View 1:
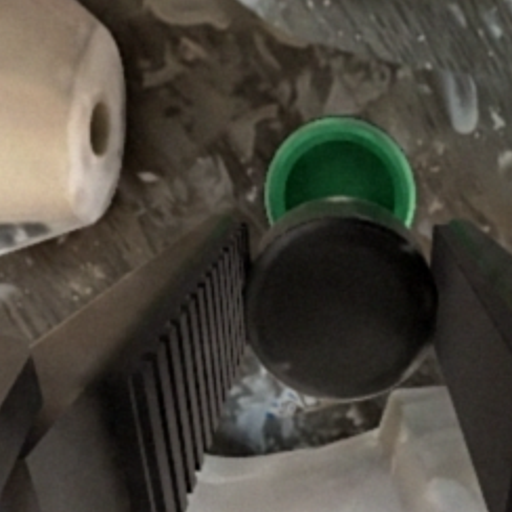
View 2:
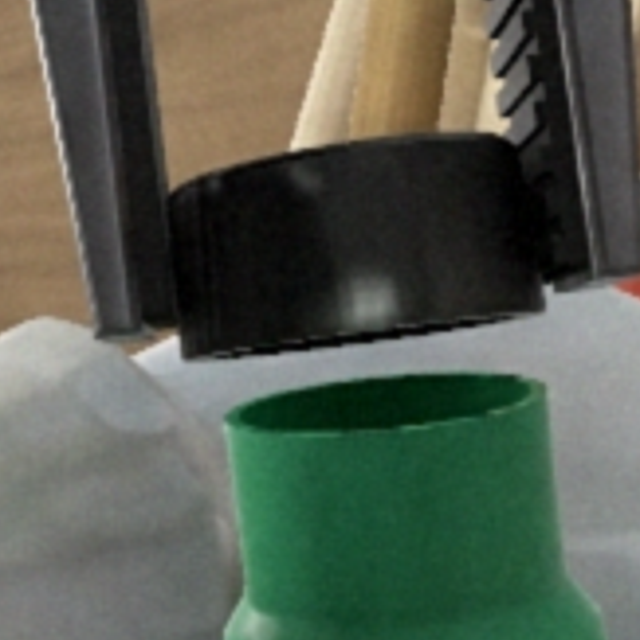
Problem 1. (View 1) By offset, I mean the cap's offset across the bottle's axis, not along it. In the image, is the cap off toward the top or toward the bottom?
Bottom
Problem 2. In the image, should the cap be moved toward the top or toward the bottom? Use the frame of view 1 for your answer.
Top
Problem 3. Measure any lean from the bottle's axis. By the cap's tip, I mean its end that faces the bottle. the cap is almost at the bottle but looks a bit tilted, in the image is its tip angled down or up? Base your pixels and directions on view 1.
its tip is angled up.
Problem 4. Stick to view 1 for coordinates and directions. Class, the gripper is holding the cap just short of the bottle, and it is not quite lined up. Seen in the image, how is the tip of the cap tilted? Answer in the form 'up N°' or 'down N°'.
up 10°
